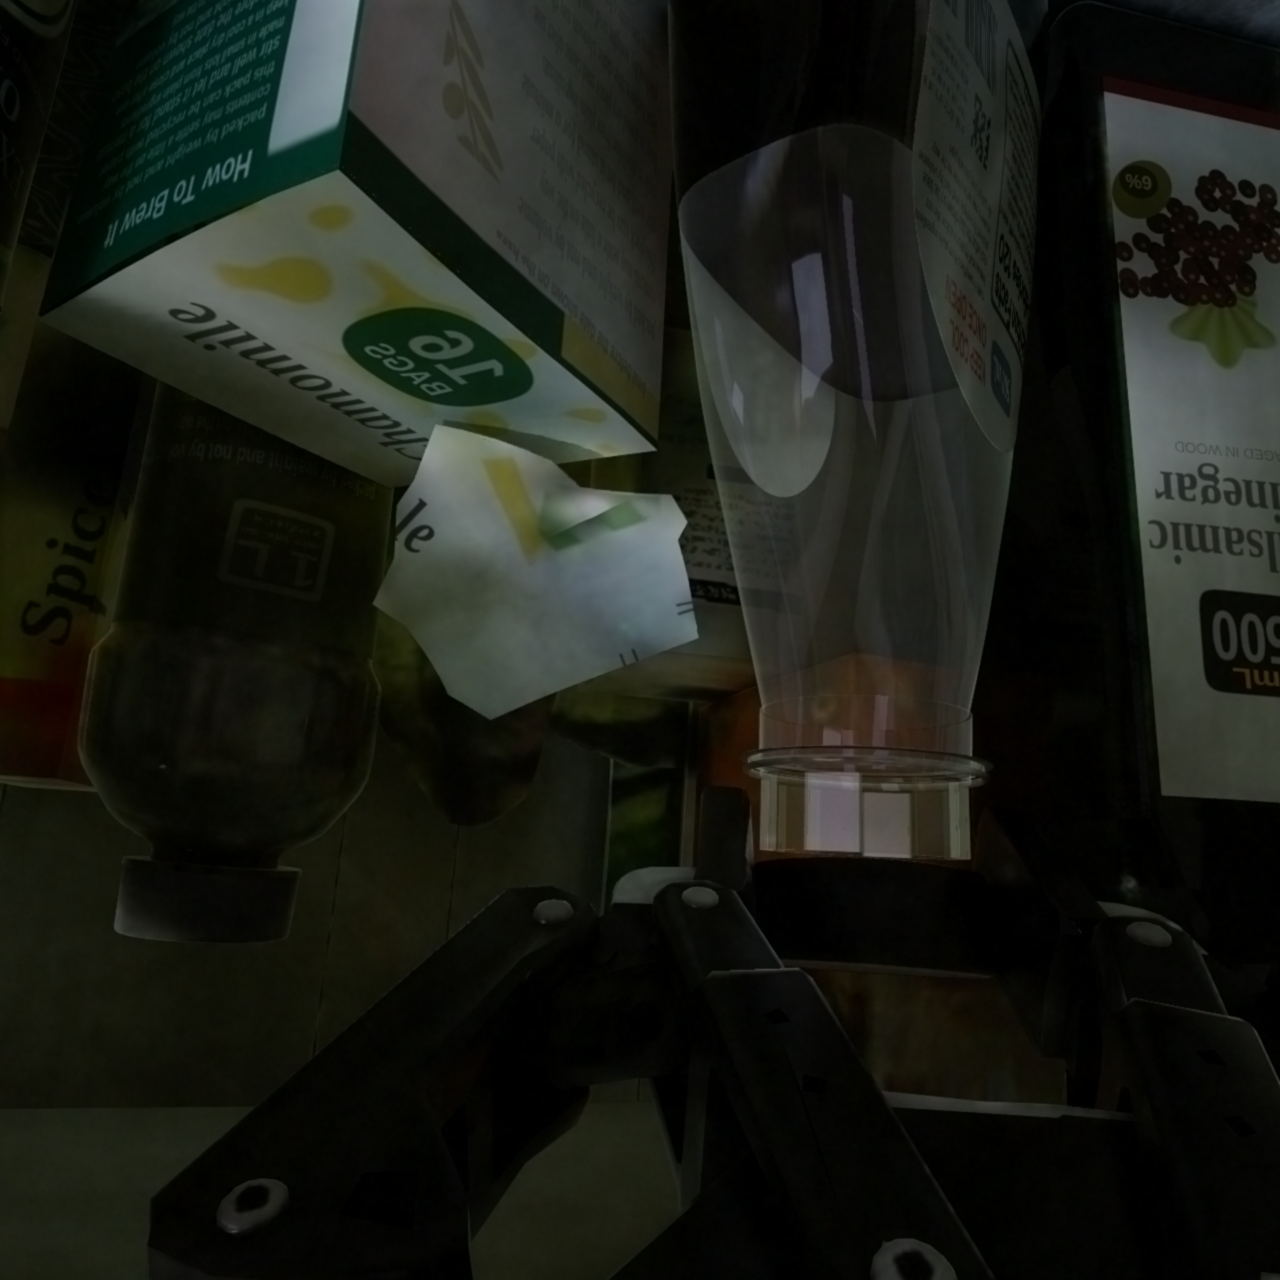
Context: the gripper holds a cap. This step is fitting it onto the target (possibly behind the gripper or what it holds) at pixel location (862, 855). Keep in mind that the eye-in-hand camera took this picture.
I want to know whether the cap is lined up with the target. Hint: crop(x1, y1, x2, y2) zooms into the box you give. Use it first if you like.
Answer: crop(710, 760, 1100, 1150)
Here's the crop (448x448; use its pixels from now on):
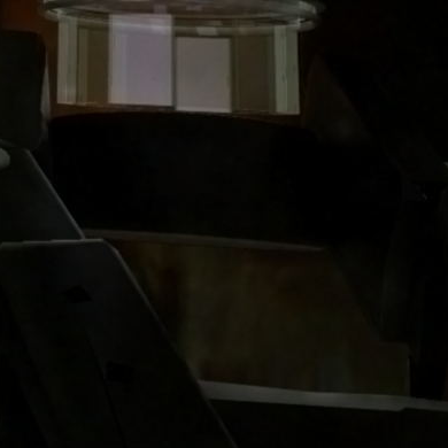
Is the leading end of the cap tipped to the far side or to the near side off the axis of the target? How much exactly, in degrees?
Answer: Far side, 6°
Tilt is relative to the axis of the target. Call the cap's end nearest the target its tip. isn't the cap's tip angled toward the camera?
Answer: no
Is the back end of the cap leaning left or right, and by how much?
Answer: Right, 2°
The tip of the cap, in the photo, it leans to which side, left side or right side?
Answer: left
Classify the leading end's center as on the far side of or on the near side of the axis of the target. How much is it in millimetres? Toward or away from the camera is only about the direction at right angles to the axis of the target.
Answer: Unclear from this view: probably between 11.0 mm to the near side and 17.0 mm to the far side. A closer look or another angle would help.
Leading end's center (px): (176, 129)
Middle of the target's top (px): (174, 109)
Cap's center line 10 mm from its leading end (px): (177, 201)
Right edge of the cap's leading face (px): (316, 134)
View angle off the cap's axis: 83°
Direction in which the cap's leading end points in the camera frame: [0.06, -0.94, 0.34]
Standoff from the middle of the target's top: 2.6 mm
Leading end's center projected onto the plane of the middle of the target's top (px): (176, 110)
